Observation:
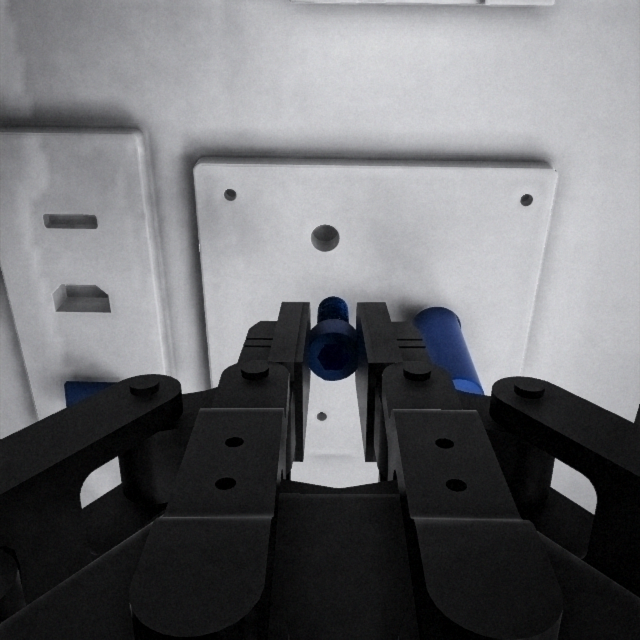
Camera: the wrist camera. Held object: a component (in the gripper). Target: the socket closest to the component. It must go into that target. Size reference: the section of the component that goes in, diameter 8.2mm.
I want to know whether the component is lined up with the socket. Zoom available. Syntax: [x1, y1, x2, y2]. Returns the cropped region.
[210, 190, 450, 430]
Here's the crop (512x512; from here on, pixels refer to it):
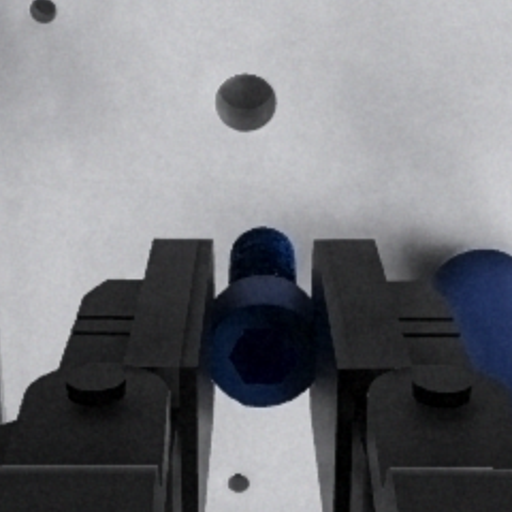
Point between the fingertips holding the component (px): [263, 343]
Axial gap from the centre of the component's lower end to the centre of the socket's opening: 35.6 mm
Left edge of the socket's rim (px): [215, 103]
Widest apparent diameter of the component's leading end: 66 px
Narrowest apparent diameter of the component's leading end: 60 px
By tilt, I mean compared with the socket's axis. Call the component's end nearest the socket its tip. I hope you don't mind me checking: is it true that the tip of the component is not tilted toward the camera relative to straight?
Yes
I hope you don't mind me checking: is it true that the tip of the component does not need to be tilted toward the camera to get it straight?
No
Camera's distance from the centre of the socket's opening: 20.5 cm
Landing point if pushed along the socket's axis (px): [261, 147]
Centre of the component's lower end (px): [262, 256]
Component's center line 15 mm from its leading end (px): [262, 305]
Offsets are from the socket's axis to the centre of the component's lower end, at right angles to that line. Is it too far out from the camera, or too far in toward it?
Too far out from the camera, 7.0 mm.
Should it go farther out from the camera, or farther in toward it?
Farther in toward the camera, 7.0 mm.
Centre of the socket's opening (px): [245, 103]
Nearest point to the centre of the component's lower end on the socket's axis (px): [243, 206]
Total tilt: 5 deg
